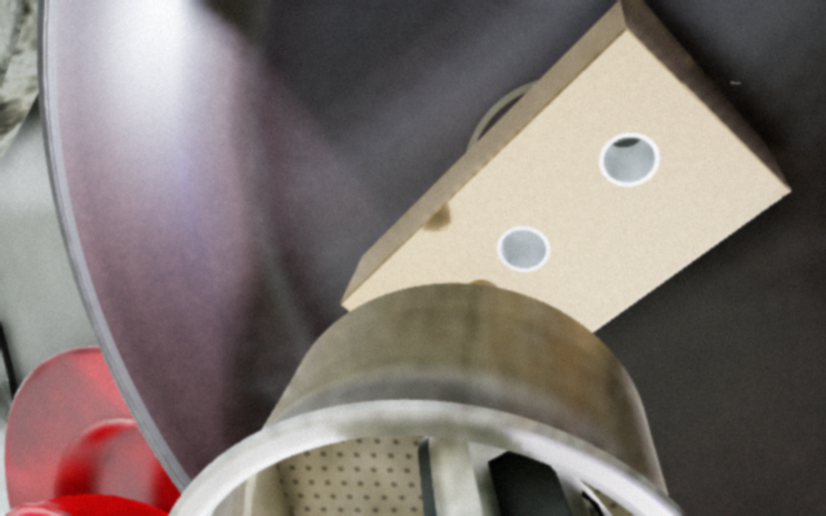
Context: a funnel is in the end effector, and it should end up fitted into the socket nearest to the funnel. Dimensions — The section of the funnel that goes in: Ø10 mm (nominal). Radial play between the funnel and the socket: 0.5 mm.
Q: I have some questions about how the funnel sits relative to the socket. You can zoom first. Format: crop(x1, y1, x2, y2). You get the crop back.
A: crop(360, 210, 610, 460)
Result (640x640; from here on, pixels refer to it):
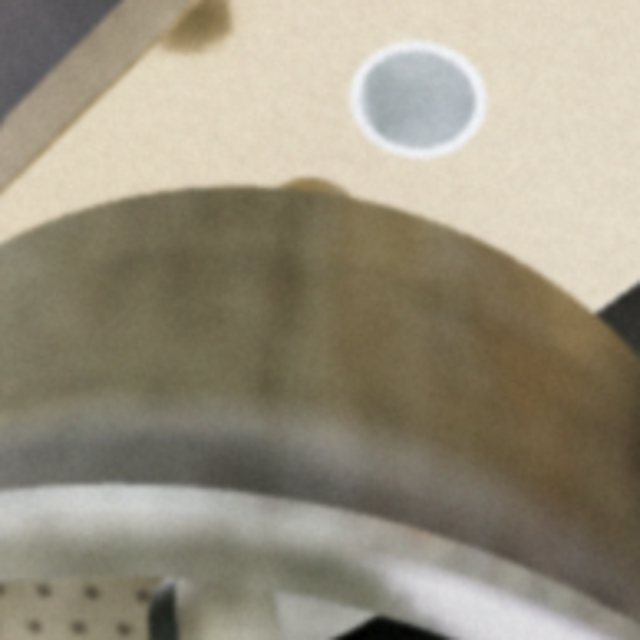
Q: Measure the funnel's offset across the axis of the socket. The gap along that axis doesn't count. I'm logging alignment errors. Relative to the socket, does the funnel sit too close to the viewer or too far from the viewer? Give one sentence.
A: It sits too far from the viewer.
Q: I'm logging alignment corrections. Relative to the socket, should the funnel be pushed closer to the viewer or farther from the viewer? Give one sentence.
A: It should be pushed closer to the viewer.
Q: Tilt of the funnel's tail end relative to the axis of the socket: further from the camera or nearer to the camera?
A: Nearer
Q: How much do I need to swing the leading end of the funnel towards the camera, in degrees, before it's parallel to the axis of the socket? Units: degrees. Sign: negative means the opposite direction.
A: 10
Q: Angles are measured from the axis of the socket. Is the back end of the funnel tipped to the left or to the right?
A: right
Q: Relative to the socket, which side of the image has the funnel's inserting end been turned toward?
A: Left
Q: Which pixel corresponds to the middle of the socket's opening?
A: [417, 100]
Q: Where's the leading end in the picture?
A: [310, 227]
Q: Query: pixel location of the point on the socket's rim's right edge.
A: [475, 109]
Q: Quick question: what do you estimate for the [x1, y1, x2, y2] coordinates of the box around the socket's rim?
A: [359, 50, 475, 149]
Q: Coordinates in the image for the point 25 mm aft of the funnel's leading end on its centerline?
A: [291, 362]
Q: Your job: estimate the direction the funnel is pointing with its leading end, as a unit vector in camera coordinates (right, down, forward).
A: [0.14, -0.38, 0.91]
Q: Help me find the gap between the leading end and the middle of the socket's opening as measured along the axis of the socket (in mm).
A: 14.8
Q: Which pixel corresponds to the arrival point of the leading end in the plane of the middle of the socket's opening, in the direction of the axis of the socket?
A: [326, 141]
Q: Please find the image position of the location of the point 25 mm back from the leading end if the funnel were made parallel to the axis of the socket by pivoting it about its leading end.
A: [275, 403]
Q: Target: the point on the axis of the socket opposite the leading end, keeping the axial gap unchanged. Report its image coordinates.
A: [407, 185]
